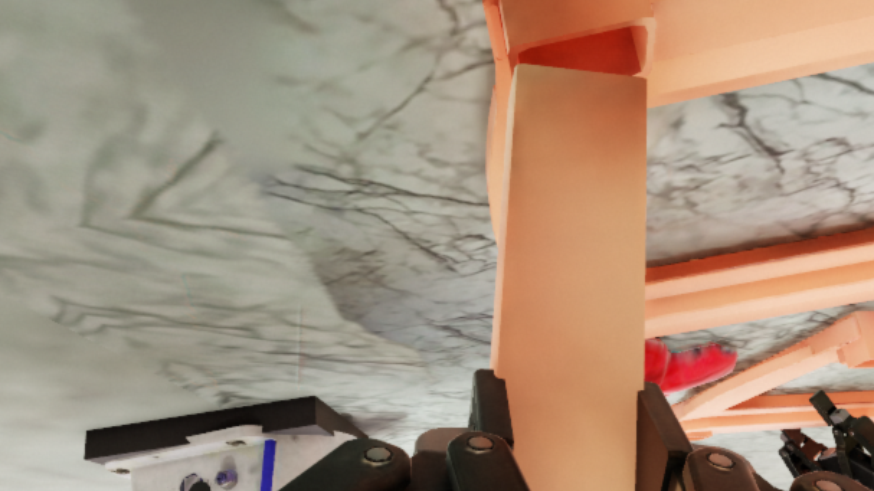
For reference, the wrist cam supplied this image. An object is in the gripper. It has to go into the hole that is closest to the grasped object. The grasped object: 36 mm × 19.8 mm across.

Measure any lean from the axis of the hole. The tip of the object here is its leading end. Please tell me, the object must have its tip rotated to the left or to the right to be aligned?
To the left.

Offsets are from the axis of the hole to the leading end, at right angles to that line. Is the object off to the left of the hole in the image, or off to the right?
It's off to the left.

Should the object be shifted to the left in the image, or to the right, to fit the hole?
It should be shifted to the right.

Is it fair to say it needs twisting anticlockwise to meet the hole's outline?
Yes

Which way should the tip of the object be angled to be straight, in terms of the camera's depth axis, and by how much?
Away from the camera, 2.7°

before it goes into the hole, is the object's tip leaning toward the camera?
yes

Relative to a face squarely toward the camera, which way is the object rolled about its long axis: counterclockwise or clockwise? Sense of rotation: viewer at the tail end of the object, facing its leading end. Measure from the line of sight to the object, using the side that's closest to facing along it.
Clockwise
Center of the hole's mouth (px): [582, 62]
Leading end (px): [575, 92]
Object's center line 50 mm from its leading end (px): [568, 260]
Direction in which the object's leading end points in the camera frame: [0.07, -0.96, 0.25]
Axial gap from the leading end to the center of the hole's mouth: 9.6 mm
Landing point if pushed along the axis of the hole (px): [569, 65]
